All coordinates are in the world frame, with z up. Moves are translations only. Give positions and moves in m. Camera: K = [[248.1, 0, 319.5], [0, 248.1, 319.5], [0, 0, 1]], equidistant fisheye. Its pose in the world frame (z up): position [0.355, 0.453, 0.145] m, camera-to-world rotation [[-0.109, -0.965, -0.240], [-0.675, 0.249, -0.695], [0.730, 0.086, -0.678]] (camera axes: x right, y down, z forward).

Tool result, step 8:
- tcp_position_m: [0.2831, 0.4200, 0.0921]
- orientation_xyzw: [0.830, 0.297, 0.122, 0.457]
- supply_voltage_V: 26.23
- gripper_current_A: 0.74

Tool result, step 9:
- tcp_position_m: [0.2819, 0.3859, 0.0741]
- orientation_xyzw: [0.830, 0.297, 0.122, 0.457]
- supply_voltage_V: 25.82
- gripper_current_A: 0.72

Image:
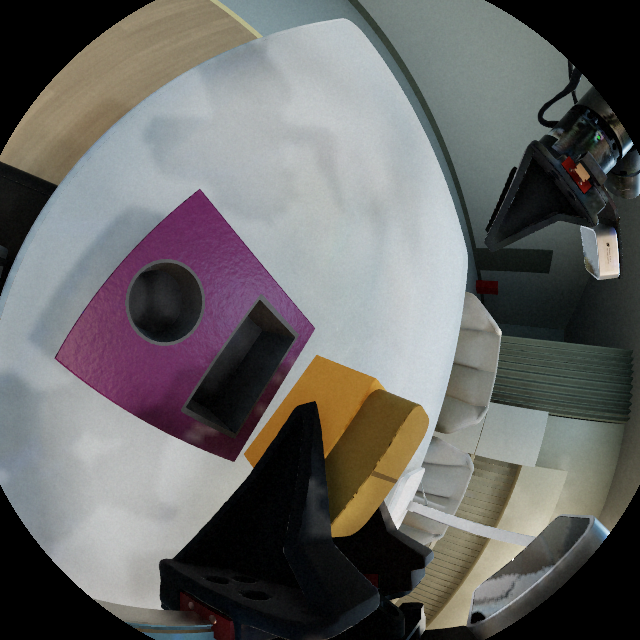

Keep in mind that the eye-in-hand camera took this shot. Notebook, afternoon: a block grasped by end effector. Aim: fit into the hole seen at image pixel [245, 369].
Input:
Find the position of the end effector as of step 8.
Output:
[0.2831, 0.4200, 0.0921]
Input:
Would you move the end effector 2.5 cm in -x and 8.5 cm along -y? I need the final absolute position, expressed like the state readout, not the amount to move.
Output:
[0.2569, 0.3009, 0.0741]
